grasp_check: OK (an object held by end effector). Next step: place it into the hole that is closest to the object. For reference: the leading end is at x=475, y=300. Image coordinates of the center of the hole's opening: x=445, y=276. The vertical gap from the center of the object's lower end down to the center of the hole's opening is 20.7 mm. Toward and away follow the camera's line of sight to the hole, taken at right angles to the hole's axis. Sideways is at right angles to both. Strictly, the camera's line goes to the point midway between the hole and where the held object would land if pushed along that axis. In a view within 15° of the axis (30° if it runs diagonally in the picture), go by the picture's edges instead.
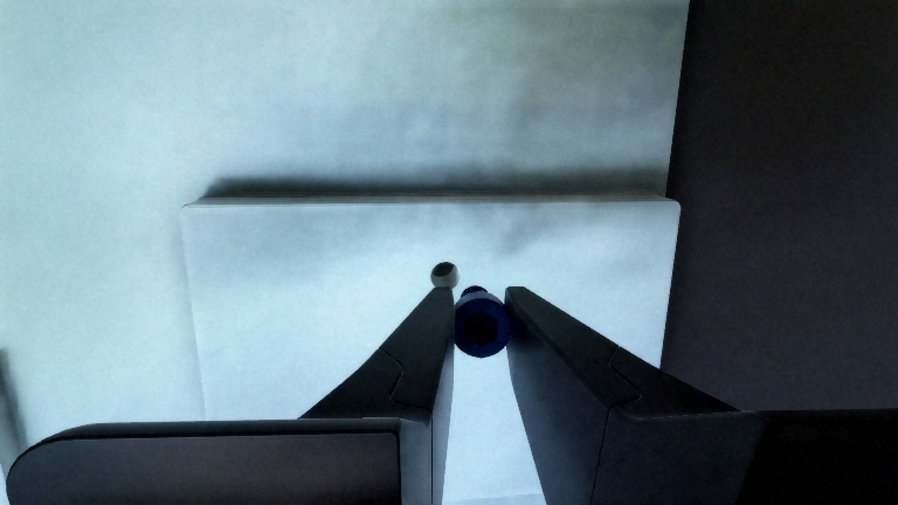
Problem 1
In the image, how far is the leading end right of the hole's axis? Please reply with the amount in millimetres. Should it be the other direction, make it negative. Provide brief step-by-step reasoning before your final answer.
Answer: Leading end at x=475, y=300, hole at x=445, y=276
Gap along the axis ≈ 20.7 mm
Pushed straight in, it lands at x=463, y=277
Its miss has a component of 15.6 px right
Scale that way ≈ 3.25 px/mm
Offset = 15.6 / 3.25 = 4.8 mm
=> 4.8
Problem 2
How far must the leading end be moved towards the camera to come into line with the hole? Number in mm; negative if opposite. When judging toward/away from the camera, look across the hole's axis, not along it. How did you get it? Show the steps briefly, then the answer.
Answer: Leading end at x=475, y=300, hole at x=445, y=276
Gap along the axis ≈ 20.7 mm
Pushed straight in, it lands at x=463, y=277
Its miss has a component of 8.2 px farther from the camera
Scale that way ≈ 3.07 px/mm
Offset = 8.2 / 3.07 = 2.7 mm
=> 2.7
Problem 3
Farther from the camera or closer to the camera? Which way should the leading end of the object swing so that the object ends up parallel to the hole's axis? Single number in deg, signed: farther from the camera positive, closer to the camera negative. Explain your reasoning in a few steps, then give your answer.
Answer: Leading end at x=475, y=300
20 mm back along its center line: x=479, y=318
If it were straight, that would be at x=490, y=330
The difference has a component of 14.9 px closer to the camera
At about 4.02 px/mm, that's 14.9 / 4.02 = 3.7 mm
Its rear end leans asin(3.7 / 20) = 11° that way, so its leading end points farther from the camera
=> -11
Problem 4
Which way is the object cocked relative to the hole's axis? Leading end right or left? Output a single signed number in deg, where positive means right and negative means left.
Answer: 4
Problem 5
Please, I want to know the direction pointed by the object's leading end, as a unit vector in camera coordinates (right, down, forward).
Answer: [0.01, -0.11, 0.99]
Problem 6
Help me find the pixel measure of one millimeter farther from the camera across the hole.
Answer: 3.1
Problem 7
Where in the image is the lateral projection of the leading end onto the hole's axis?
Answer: x=454, y=299
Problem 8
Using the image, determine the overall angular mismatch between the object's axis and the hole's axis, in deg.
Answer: 11 degrees
